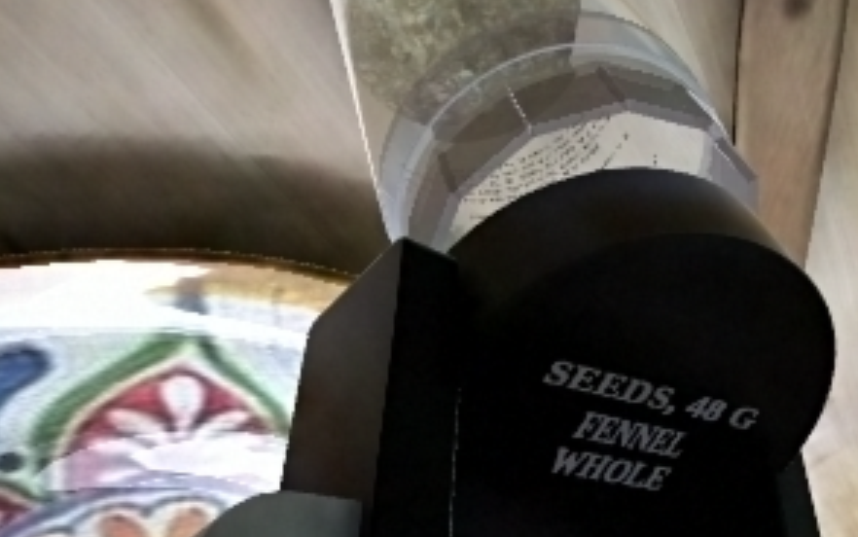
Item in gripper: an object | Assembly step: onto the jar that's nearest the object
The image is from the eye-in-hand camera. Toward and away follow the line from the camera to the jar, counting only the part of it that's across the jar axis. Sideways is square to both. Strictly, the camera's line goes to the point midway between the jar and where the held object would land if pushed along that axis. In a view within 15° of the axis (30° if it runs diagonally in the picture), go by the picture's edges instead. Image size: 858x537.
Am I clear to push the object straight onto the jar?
No. Swing the object's back end 4 deg to the far side, pivoting on its leading end. Shift the object 4.7 mm right and 7.5 mm to the near side. Then slide it straight on.
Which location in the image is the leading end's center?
(597, 346)
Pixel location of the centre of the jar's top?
(599, 262)
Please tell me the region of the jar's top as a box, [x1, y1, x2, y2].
[423, 103, 757, 390]
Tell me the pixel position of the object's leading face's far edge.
(659, 460)
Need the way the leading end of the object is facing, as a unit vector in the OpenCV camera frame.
[-0.29, -0.51, 0.81]
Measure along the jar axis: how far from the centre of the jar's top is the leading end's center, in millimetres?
4.6 mm
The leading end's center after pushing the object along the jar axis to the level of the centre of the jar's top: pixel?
(585, 320)
